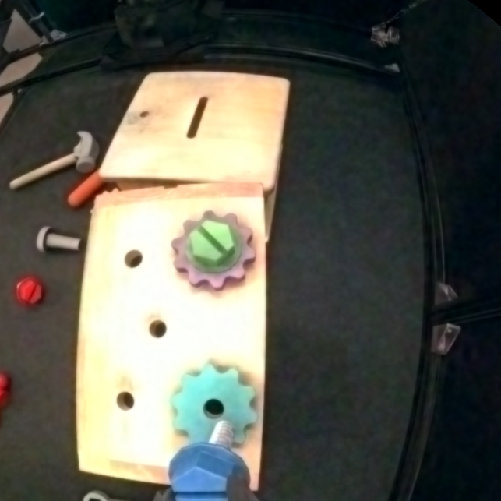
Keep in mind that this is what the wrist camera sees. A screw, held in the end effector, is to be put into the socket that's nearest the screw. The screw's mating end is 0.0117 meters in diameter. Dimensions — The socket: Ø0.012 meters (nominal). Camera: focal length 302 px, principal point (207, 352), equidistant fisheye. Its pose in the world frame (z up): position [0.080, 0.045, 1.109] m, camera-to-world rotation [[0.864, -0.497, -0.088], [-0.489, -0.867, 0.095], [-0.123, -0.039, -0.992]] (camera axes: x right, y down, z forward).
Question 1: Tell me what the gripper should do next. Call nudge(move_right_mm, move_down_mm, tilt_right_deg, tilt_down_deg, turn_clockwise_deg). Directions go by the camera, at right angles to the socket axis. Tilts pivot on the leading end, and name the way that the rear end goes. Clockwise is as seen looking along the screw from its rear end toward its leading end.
nudge(-7.2, -9.5, 5, -15, 0)
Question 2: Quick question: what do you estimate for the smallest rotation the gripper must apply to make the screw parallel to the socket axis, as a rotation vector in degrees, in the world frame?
[-10, 12, 0]
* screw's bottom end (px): (224, 428)
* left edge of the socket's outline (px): (203, 408)
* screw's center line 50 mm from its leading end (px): (205, 481)
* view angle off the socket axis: 10.3 degrees
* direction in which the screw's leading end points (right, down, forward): [0.21, -0.22, 0.95]
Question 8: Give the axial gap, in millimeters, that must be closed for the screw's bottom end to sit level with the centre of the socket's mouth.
Unclear when looking along the axis: about 1 to 20 mm. A look from the side would settle it.
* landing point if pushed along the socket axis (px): (225, 425)
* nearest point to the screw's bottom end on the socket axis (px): (211, 411)
